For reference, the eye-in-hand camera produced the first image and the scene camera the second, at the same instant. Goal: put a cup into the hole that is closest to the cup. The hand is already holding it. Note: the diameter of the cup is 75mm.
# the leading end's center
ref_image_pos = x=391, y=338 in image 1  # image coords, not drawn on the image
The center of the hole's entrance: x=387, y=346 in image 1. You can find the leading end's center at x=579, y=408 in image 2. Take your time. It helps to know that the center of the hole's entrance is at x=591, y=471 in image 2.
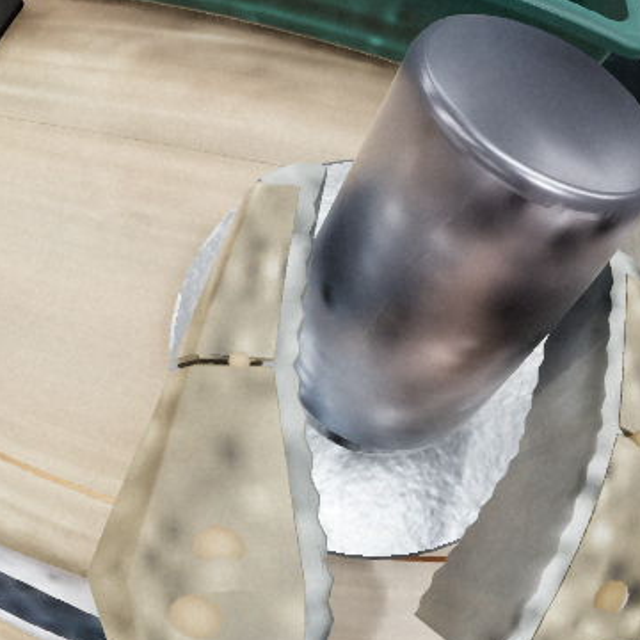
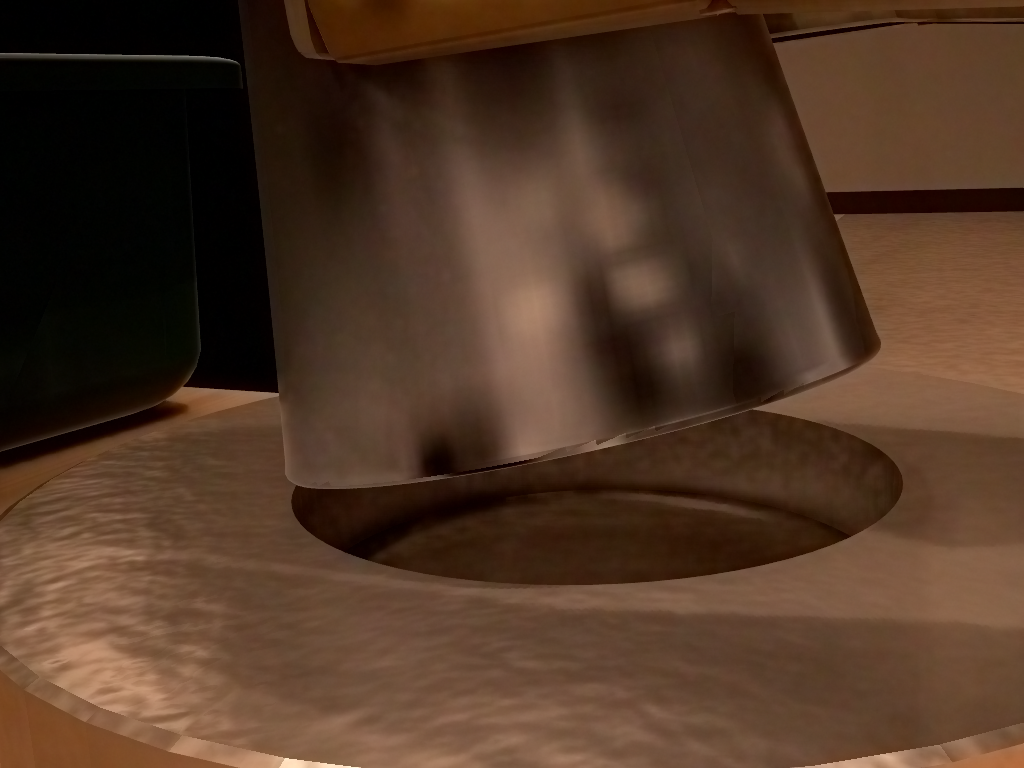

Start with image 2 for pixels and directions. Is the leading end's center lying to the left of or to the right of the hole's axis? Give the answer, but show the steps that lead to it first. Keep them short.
Leading end at x=579, y=408, hole at x=591, y=471
Gap along the axis ≈ 8.4 mm
Pushed straight in, it lands at x=582, y=472
Its miss has a component of 9.6 px left
Scale that way ≈ 7.8 px/mm
Offset = 9.6 / 7.8 = 1.2 mm
Final answer: left
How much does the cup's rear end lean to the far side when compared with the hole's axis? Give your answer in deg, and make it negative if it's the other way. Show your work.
If it were straight, the cup would be seen about 76° from end-on
It's seen about 83° from end-on
Its rear end leans 83 - 76 = 7° to the far side, so its leading end points to the near side
Final answer: +7
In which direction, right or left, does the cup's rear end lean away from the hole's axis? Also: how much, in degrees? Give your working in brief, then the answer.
Leading end at x=579, y=408
30 mm back along its center line: x=527, y=175
If it were straight, that would be at x=570, y=169
The difference has a component of 43.6 px left
At about 8.13 px/mm, that's 43.6 / 8.13 = 5.4 mm
Its rear end leans asin(5.4 / 30) = 10° that way, so its leading end points right
Final answer: left, 10 deg
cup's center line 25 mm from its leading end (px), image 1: x=414, y=305
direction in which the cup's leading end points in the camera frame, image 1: [-0.21, 0.60, 0.77]
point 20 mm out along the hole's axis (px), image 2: x=585, y=317
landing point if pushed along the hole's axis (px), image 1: x=386, y=342
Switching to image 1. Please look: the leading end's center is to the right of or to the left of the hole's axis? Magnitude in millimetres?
left, 0.6 mm
